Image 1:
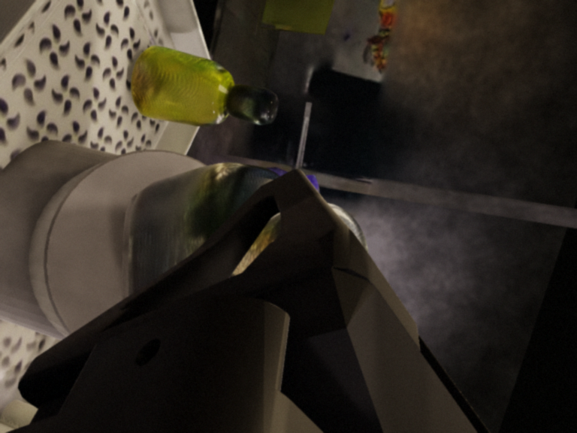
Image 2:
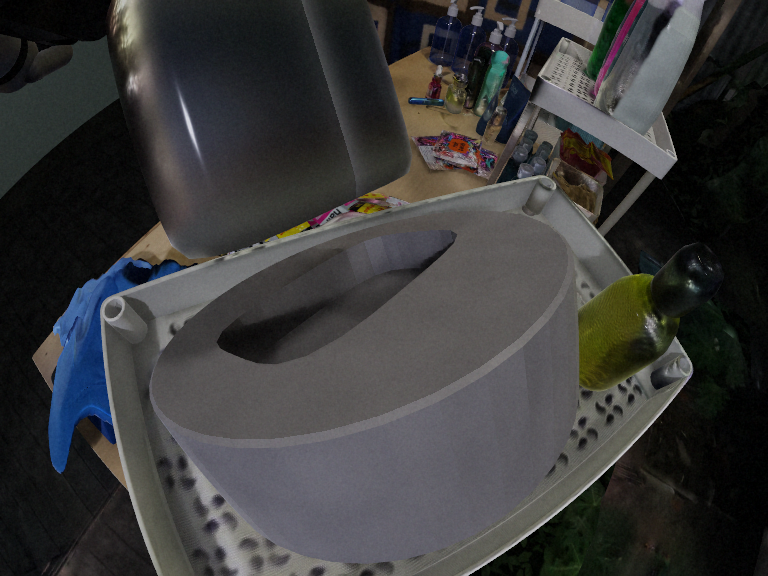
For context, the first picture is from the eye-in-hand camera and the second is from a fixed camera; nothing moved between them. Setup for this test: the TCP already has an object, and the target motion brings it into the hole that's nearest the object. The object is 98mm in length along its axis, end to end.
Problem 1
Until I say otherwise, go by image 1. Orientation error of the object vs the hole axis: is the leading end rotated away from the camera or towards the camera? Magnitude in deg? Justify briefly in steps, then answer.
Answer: If it were straight, the object would be seen about 24° from end-on
It's seen about 25° from end-on
Its back end leans 25 - 24 = 1° away from the camera, so its leading end points towards the camera
Answer: 1° towards
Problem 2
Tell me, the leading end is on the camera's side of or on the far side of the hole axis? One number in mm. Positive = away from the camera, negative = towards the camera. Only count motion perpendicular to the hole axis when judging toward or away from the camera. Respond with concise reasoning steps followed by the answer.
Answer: Image 1: leading end at [168, 256], hole at [165, 257]
Image 2: leading end at [304, 210], hole at [344, 280]
Let g be the gap along the axis, d the offset away from image 1's camera, and s the offset downward in image 1
s ≈ -0.5 mm
In image 1 it looks 1.5 mm out along the axis: 0.4 g + 0.92 d = 1.5
In image 2 it looks 18.9 mm out along the axis: 0.95 g - 0.25 d - 0.19 s = 18.9
Solving: g = 18.1 mm, d = -6.3 mm
Answer: -6.3
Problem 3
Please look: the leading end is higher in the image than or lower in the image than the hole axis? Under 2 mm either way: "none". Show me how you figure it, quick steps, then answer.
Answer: Leading end at [168, 256], hole at [165, 257]
Gap along the axis ≈ 18.2 mm
Pushed straight in, it lands at [152, 255]
Its miss has a component of 1.2 px up in the image
Scale that way ≈ 2.14 px/mm
Offset = 1.2 / 2.14 = 0.6 mm
Answer: none
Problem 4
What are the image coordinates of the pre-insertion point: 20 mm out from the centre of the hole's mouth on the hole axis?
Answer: [184, 258]
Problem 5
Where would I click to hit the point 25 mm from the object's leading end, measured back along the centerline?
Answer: [196, 256]
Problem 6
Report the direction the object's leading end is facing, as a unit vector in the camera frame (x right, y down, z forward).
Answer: [-0.63, 0.06, 0.77]
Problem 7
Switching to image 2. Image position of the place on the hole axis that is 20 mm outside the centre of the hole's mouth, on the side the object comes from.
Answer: [315, 200]
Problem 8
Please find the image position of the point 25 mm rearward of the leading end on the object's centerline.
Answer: [272, 112]
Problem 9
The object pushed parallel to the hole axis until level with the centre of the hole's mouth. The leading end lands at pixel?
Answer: [329, 278]
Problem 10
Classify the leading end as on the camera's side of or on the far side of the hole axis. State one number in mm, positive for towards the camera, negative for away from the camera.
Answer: -5.4
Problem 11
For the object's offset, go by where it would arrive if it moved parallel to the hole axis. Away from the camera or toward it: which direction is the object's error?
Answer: Away from the camera.
